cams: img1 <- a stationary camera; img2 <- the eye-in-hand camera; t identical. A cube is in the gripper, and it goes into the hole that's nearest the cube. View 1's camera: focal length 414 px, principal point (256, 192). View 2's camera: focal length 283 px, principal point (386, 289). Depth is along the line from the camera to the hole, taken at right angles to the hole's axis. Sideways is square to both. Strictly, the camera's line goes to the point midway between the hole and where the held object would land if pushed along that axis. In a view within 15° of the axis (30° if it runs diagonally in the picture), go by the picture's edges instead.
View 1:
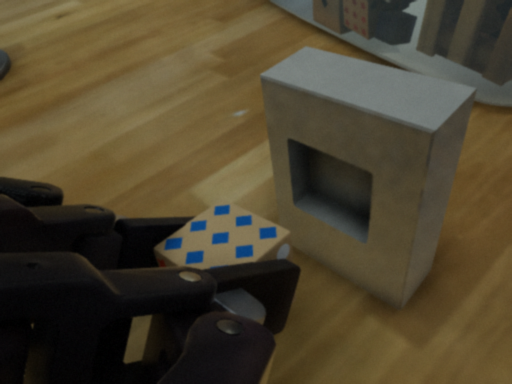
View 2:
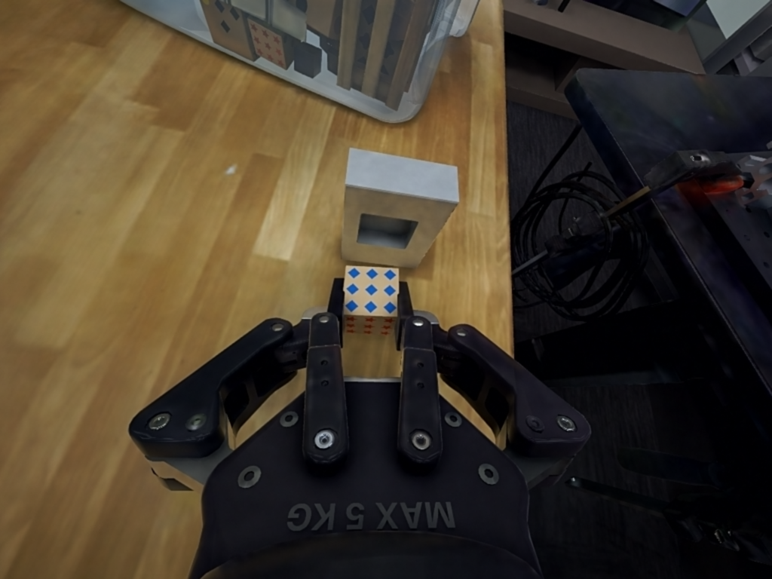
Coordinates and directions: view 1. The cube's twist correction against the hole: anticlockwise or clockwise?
The twist correction is clockwise.

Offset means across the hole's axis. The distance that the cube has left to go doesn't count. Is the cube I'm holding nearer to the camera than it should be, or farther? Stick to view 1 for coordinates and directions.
It's farther than it should be.

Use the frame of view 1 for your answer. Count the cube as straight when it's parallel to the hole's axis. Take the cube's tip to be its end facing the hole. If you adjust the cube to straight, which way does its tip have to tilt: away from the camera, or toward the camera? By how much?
Toward the camera, 4.9 degrees

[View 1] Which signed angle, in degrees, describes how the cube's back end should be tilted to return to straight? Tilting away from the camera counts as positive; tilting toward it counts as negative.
+4.9°

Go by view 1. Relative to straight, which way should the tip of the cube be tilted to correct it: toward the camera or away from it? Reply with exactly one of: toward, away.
toward

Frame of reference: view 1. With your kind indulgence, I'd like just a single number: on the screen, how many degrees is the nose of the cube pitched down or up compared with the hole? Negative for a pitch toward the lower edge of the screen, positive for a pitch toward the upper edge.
-3.7°

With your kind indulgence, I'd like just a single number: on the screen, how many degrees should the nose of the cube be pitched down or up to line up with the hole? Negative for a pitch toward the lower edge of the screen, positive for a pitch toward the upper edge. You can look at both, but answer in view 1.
+3.7°

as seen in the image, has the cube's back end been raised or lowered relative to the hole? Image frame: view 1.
it's been raised.
